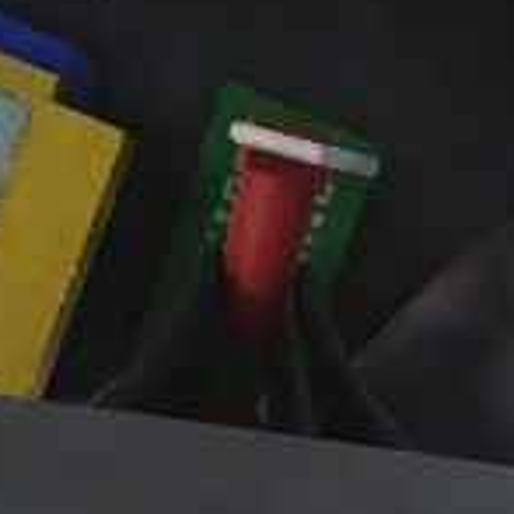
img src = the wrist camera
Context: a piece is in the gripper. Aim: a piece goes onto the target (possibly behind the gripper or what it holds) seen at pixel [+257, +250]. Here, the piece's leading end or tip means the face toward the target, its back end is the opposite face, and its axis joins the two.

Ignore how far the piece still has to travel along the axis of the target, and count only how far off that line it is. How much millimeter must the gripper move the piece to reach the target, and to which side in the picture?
4.9 mm to the right
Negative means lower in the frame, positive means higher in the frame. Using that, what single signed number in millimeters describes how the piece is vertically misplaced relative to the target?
-7.0 mm
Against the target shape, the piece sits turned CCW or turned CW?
CCW
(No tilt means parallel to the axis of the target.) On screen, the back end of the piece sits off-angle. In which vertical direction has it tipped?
Down
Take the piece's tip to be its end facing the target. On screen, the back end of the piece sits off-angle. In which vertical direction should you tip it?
Up
